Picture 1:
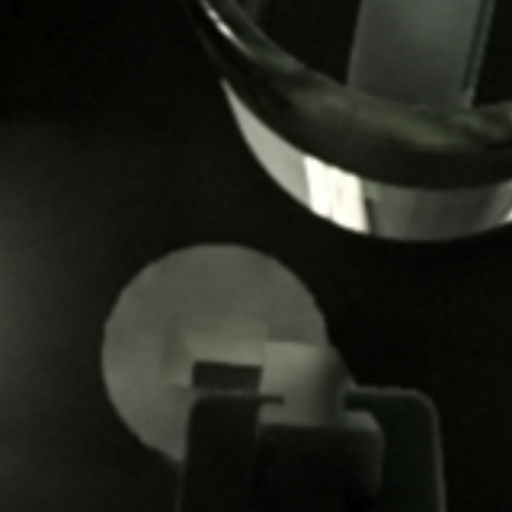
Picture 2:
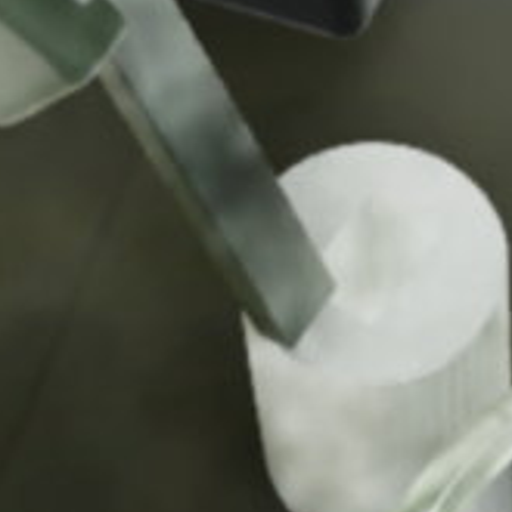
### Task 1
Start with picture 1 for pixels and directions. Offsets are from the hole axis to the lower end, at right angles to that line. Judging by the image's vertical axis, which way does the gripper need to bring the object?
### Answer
Up
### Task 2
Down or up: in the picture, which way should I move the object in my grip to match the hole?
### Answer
up
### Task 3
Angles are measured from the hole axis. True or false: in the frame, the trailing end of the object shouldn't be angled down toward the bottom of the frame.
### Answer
True
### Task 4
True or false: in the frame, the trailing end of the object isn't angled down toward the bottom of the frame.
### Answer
False
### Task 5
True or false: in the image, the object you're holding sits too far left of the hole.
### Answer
False
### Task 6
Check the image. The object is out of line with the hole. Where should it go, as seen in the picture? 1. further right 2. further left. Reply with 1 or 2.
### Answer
2
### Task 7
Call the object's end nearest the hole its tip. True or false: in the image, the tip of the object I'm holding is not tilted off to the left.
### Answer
False
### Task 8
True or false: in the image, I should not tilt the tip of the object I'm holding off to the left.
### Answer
True
